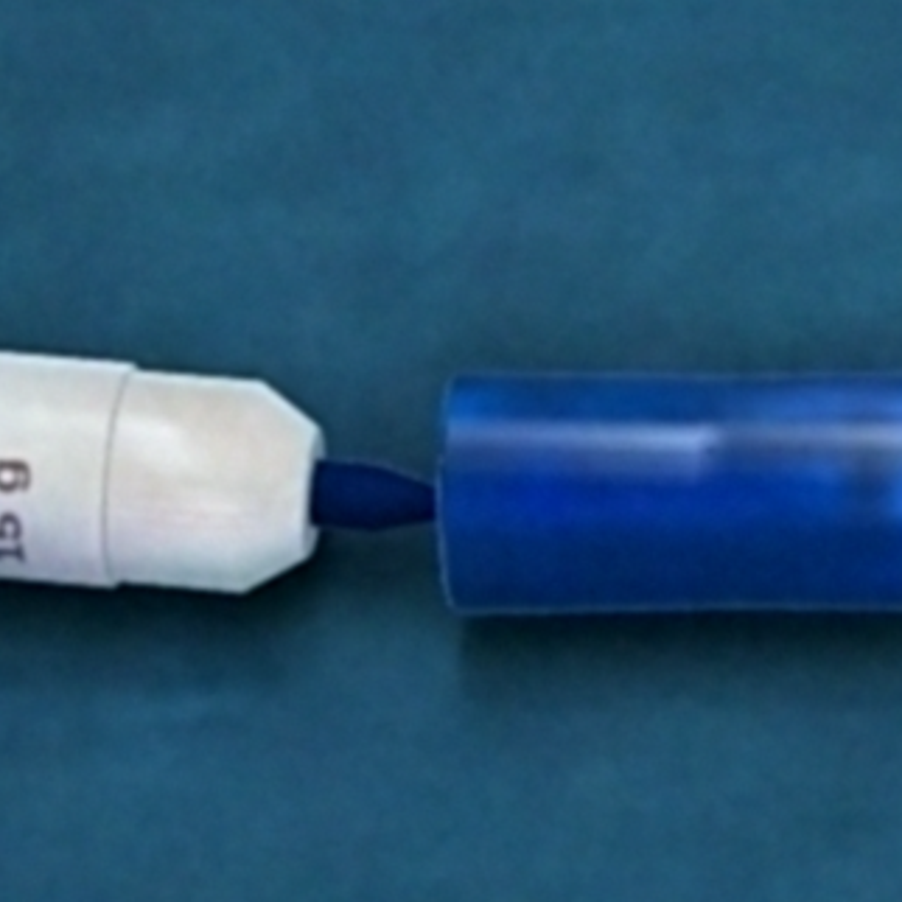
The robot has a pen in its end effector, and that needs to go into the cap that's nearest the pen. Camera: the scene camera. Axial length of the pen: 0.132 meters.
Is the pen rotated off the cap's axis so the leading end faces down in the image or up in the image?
Down

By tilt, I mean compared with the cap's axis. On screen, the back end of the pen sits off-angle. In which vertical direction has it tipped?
Up

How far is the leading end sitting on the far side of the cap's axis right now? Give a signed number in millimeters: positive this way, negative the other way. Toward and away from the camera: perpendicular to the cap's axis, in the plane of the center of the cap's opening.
-0.3

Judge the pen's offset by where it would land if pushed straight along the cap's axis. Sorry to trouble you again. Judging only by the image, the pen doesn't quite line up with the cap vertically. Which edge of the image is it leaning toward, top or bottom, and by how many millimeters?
Bottom, 0.7 mm

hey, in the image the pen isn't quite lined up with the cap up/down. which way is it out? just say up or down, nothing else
down

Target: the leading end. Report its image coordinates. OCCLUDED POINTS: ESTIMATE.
(440, 503)

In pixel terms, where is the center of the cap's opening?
(454, 492)

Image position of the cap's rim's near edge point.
(438, 492)

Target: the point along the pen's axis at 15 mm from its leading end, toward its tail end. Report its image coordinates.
(204, 482)

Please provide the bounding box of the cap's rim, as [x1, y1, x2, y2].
[438, 384, 470, 602]

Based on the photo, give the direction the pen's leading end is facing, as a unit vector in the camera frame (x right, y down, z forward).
[0.98, 0.08, -0.15]

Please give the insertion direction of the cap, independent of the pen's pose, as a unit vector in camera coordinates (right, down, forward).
[0.98, -0.01, -0.18]

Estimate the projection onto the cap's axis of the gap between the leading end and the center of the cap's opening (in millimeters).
0.9

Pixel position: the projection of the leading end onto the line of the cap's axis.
(441, 492)

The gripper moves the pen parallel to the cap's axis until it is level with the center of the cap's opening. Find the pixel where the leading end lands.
(454, 503)

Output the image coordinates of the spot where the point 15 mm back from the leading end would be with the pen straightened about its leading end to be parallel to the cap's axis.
(204, 504)
